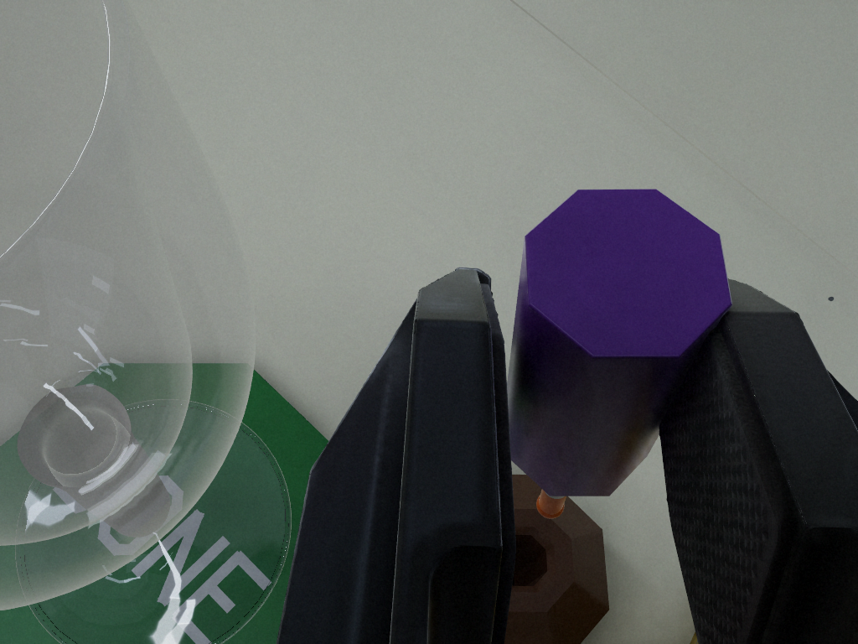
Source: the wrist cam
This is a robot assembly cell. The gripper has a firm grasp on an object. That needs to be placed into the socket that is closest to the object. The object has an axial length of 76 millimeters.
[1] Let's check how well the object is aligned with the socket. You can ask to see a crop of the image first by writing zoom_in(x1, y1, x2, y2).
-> zoom_in(370, 370, 630, 630)
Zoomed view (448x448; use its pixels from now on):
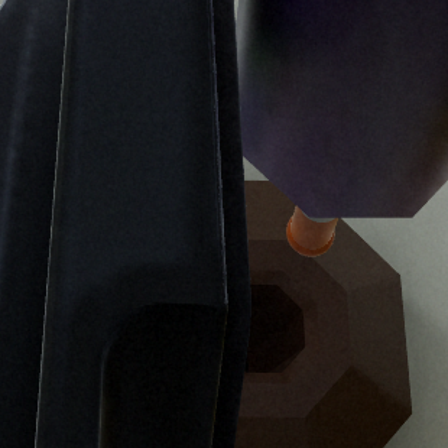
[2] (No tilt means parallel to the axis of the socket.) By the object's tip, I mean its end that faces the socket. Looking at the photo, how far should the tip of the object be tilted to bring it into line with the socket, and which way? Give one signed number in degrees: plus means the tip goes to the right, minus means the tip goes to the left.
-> -8°
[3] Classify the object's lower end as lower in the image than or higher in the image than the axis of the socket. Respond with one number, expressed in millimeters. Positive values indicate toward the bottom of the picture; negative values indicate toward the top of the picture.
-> 0
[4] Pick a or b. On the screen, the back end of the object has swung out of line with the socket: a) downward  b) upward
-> b
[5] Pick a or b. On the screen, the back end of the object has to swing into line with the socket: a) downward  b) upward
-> a
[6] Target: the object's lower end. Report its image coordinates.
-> (308, 239)
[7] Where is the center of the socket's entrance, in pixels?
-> (264, 326)
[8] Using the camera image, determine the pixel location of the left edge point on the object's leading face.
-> (286, 239)
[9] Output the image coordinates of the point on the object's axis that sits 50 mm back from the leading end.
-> (376, 27)
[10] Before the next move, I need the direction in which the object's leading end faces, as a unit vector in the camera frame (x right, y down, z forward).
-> [0.03, 0.47, 0.88]
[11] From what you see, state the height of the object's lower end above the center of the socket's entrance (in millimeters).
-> 49 mm
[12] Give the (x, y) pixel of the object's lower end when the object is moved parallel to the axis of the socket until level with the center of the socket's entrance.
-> (219, 324)
